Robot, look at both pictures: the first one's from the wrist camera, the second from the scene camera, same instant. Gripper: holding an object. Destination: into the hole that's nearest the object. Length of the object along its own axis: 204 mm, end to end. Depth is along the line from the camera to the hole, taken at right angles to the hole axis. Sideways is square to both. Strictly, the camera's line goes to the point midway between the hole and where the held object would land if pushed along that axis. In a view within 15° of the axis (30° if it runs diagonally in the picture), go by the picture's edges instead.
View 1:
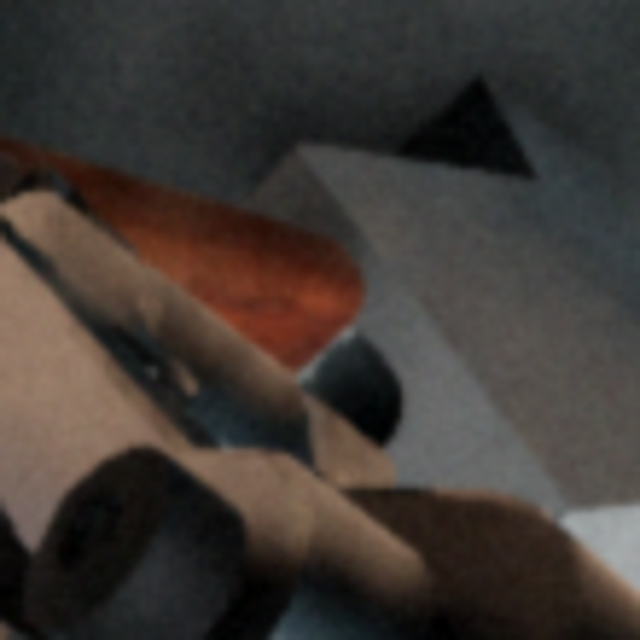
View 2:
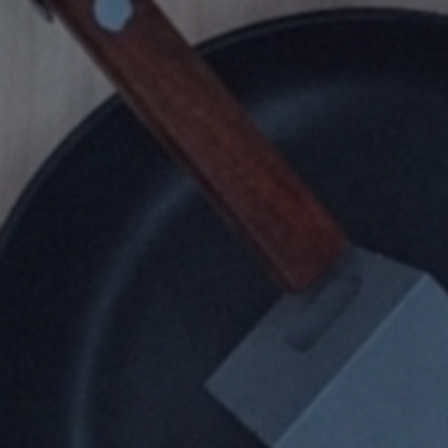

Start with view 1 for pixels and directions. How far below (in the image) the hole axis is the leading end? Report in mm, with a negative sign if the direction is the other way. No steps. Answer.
-10.1

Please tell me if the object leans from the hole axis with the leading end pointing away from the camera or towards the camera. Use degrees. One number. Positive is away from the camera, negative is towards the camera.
2

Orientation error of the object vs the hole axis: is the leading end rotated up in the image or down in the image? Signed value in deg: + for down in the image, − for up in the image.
6

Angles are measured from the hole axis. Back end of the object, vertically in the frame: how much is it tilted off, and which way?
6°, up
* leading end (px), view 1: (292, 314)
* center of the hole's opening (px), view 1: (310, 420)
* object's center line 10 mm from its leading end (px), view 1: (244, 301)
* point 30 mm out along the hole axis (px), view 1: (147, 426)
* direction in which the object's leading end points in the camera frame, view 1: [0.52, 0.20, 0.83]
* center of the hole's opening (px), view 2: (324, 311)
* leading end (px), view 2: (319, 269)
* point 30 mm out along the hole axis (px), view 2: (220, 206)
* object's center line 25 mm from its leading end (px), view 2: (241, 173)
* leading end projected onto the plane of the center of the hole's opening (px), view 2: (330, 280)
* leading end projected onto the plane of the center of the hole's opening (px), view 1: (310, 315)
